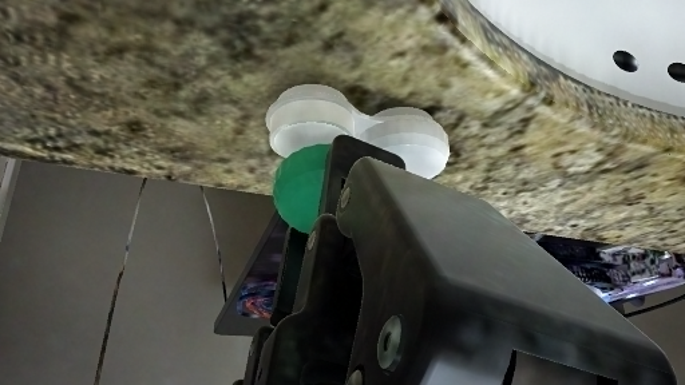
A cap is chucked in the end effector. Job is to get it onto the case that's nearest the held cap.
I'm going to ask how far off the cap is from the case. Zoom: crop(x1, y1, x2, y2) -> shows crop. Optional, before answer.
crop(220, 40, 430, 250)
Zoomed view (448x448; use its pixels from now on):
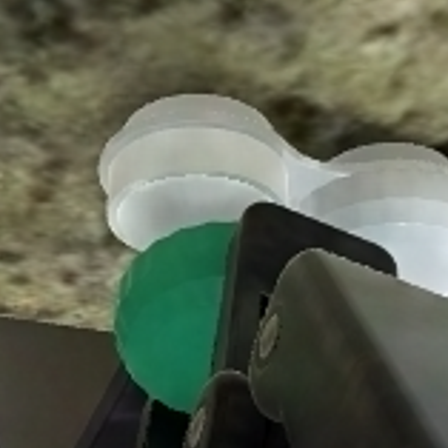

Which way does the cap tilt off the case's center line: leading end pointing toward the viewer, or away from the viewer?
Away

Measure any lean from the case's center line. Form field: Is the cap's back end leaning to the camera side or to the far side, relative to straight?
The back end leans 19° to the camera side.

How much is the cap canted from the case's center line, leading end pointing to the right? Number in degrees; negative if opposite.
-1

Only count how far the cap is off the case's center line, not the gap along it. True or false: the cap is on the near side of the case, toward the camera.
True

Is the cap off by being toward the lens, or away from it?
Toward the lens, 3.2 mm.

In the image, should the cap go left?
Yes

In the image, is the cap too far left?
No

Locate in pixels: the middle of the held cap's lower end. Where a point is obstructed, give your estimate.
(229, 305)

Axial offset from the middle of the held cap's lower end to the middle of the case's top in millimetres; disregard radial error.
15.7 mm

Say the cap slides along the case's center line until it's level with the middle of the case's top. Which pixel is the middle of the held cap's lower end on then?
(228, 209)
